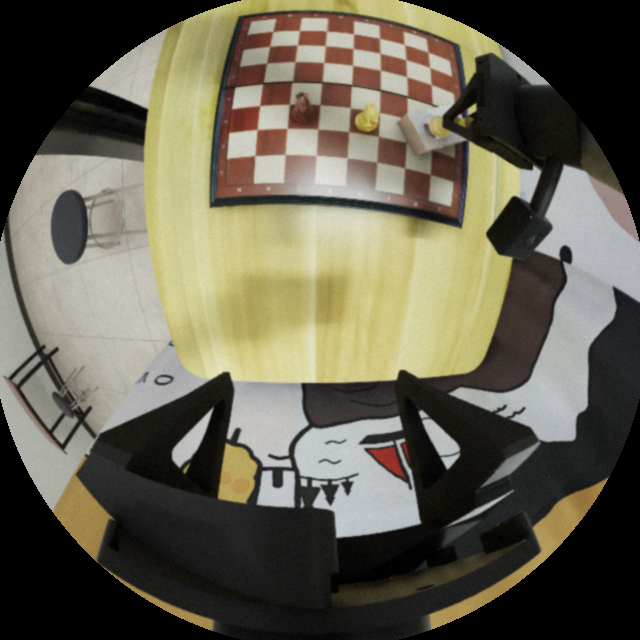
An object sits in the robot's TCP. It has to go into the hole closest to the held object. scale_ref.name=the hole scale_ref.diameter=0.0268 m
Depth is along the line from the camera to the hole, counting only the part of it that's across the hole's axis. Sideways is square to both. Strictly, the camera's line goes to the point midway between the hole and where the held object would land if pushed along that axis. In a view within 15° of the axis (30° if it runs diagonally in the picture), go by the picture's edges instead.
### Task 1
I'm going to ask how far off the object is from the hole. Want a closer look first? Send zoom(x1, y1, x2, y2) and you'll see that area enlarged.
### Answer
zoom(390, 80, 490, 180)
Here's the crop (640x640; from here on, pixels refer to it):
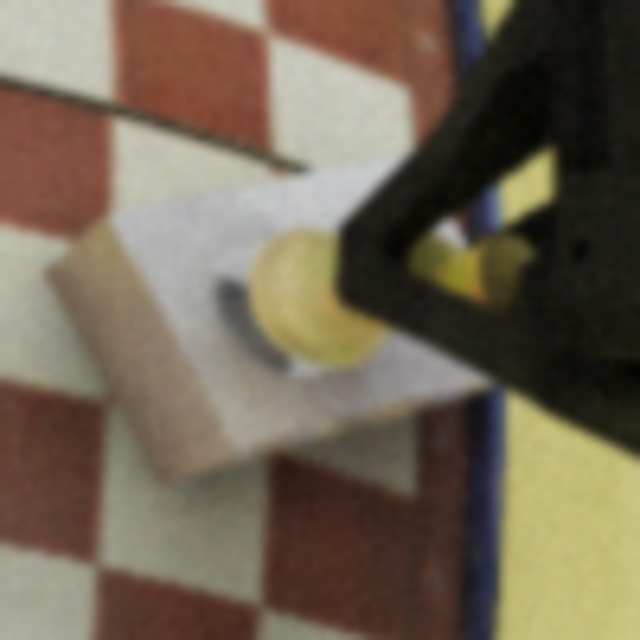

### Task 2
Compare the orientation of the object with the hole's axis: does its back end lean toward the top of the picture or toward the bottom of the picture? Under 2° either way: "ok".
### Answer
down

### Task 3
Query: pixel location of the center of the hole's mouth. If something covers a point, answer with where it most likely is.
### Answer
[281, 308]

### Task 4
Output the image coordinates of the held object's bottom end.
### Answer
[303, 299]

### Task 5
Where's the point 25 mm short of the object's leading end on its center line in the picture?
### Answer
[400, 289]

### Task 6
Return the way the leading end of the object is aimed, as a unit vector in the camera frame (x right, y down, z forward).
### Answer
[-0.20, -0.59, 0.78]

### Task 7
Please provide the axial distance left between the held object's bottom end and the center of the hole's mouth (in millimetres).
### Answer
7.6

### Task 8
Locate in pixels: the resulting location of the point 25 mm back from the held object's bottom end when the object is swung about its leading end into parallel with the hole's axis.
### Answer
[378, 258]

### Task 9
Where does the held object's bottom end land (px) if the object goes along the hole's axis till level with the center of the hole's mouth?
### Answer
[283, 310]
